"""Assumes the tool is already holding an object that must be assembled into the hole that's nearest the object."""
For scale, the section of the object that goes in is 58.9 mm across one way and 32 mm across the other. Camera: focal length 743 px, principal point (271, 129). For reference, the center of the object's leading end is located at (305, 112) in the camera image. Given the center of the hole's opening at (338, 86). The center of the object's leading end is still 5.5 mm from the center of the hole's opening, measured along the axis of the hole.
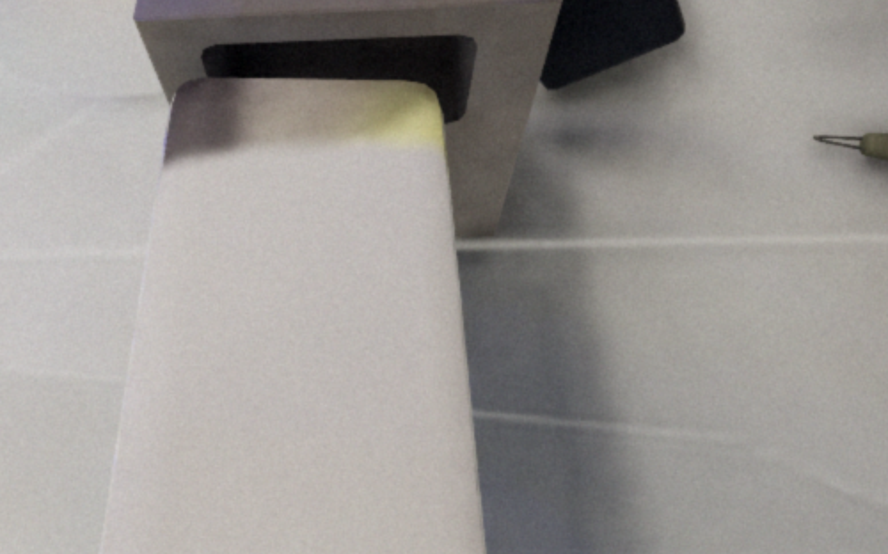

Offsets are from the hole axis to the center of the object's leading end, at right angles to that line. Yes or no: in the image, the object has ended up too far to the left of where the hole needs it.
Yes

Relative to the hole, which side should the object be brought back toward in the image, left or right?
Right

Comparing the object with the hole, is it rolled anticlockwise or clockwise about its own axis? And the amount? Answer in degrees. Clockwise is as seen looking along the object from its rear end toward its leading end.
clockwise, 5.9°

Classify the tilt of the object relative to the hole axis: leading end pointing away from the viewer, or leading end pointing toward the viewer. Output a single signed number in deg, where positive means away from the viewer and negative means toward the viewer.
0.5

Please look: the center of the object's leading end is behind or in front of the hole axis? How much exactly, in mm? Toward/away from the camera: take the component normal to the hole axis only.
behind, 3.0 mm

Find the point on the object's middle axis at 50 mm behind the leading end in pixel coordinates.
(300, 322)

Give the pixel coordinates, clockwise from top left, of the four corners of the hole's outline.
(196, 45), (479, 33), (464, 123), (223, 129)

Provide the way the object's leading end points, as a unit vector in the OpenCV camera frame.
[0.04, -0.83, 0.55]

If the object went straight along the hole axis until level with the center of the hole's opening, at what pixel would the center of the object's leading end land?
(305, 93)
